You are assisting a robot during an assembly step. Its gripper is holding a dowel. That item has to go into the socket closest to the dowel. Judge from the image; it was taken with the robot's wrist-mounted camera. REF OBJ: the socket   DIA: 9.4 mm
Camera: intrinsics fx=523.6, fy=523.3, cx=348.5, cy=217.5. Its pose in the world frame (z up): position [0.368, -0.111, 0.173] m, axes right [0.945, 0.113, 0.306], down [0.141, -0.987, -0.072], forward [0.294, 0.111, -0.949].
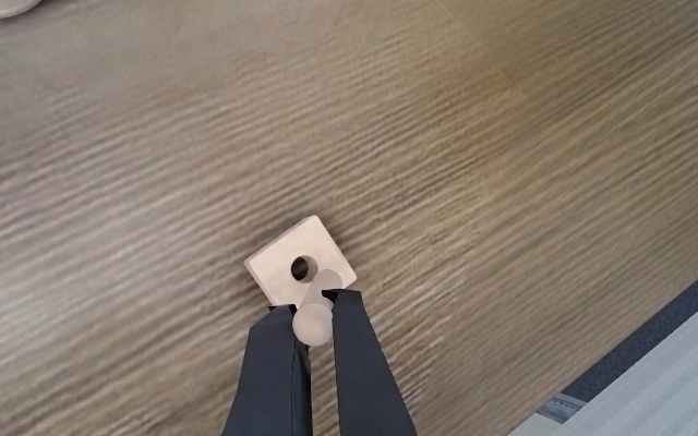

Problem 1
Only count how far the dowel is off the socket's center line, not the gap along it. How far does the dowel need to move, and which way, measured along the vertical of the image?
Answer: 3.7 mm toward the top
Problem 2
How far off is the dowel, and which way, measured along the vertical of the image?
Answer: 3.7 mm toward the bottom
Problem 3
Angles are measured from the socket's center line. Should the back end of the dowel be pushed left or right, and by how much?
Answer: Right, 19.1°
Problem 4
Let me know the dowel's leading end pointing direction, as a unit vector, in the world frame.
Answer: [0.31, 0.15, -0.94]
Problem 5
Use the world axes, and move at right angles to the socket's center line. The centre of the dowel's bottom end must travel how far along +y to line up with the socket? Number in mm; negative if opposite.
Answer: +3.7
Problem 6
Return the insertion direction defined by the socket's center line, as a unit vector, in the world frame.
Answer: [0.00, 0.00, -1.00]
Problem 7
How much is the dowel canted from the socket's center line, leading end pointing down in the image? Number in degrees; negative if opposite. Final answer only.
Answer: -6.2
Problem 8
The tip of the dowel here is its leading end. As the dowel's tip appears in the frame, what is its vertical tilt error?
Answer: Tip tilted up
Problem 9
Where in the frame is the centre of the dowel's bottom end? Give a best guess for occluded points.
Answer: (327, 284)
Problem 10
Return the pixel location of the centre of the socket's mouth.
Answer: (304, 269)
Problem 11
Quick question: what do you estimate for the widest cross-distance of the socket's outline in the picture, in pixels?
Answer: 28 px
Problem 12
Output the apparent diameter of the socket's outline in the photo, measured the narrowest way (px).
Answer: 27 px
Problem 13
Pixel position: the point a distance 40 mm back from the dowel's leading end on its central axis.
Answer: (315, 312)
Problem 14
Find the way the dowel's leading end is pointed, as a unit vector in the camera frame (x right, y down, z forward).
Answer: [0.02, -0.03, 1.00]
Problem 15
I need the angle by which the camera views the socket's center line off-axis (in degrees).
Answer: 13.1 degrees
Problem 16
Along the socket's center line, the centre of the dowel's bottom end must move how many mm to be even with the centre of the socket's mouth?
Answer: Unclear when looking along the axis: probably 26 to 46 mm. A look from the side would help.
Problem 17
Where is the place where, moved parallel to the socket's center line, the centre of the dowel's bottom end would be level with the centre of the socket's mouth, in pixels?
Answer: (303, 279)
